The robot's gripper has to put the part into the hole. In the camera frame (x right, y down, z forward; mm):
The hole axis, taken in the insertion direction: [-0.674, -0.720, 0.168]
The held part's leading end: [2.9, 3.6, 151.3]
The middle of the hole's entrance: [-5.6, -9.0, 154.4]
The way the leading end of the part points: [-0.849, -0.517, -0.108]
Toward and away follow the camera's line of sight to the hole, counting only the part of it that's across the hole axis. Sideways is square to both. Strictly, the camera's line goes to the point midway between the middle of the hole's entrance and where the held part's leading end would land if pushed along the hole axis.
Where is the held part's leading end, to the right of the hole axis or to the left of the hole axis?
left
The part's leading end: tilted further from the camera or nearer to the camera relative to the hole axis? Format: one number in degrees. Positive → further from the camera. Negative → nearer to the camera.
-16
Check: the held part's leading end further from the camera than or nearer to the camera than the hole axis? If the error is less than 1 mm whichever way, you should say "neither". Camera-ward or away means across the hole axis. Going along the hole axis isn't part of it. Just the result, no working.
neither
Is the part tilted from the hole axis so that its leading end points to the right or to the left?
left
